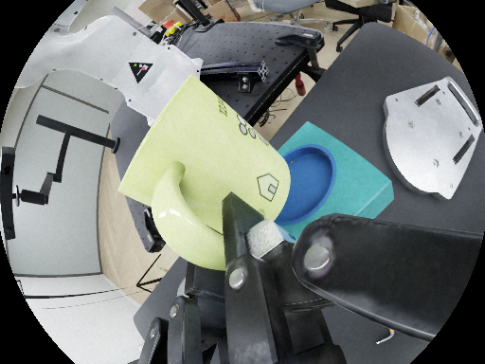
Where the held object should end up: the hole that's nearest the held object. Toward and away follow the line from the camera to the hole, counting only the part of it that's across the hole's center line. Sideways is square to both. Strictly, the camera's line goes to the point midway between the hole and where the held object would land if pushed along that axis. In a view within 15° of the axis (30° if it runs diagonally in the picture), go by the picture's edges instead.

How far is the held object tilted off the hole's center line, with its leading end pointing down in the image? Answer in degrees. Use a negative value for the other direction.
0
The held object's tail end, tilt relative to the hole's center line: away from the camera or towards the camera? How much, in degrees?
Towards, 7 degrees
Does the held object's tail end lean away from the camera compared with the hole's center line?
No
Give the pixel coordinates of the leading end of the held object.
[249, 192]
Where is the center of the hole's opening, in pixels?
[293, 180]
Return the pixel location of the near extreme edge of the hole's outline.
[322, 199]
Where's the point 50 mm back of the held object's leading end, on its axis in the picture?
[203, 164]
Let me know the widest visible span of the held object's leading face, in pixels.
94 px
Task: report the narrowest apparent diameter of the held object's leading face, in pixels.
62 px
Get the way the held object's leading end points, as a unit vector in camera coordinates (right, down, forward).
[0.68, 0.45, 0.58]
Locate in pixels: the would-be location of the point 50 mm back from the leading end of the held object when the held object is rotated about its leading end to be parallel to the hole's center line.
[202, 161]
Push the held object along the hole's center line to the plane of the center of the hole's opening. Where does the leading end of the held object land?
[275, 209]
